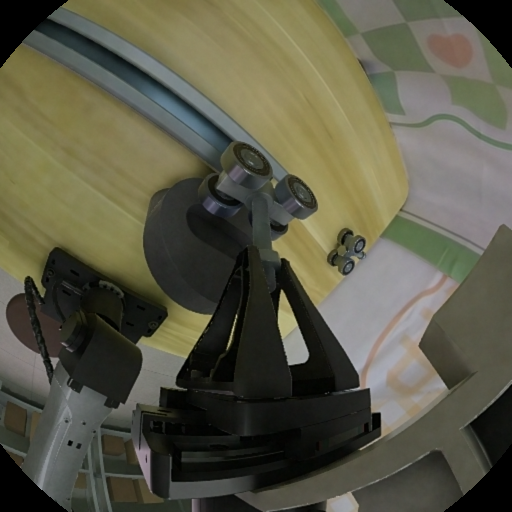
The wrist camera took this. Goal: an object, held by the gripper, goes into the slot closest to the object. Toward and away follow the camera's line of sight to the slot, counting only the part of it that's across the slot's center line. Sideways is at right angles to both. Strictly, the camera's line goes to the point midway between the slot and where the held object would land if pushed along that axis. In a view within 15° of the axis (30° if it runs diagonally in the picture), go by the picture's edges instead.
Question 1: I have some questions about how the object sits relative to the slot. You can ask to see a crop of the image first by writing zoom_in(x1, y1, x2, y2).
zoom_in(120, 120, 320, 320)
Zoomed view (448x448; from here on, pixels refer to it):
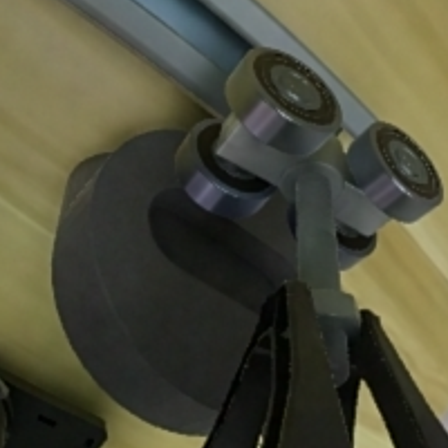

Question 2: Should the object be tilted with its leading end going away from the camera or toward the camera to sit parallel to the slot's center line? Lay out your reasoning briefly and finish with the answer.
Leading end at (273, 205)
30 mm back along its center line: (324, 156)
If it were straight, that would be at (337, 163)
The difference has a component of 4.7 px toward the camera
At about 1.2 px/mm, that's 4.7 / 1.2 = 3.9 mm
Its rear end leans asin(3.9 / 30) = 7° that way, so its leading end points away from the camera
=> Toward

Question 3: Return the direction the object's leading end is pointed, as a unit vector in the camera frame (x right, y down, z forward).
[-0.59, 0.42, 0.69]

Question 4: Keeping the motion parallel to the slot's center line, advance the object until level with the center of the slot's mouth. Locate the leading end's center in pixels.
(225, 239)
